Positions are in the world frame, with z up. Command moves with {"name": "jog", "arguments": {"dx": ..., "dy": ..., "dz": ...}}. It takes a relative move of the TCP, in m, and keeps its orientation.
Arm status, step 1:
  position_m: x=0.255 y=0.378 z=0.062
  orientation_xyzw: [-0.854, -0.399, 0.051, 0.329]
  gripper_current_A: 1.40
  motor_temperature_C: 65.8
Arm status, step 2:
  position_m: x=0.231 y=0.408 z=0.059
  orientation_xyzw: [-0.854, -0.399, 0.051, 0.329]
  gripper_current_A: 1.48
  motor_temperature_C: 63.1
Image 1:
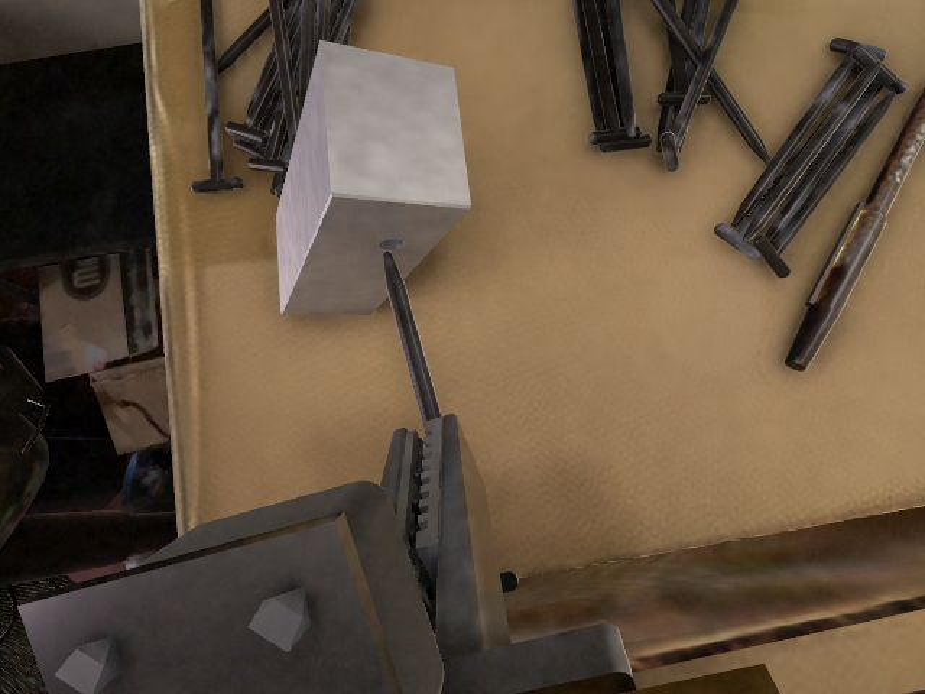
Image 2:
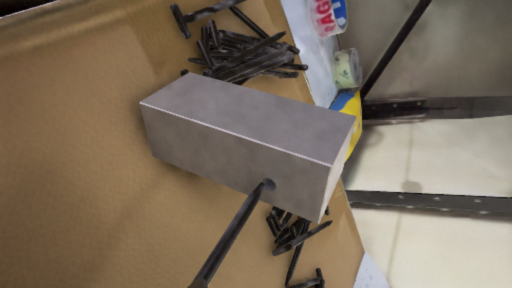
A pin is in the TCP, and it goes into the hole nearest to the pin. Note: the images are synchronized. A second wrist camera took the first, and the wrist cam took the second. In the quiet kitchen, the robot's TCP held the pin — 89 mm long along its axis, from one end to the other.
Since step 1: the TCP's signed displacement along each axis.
x=-0.024 y=0.030 z=-0.003
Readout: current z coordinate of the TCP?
0.059 m
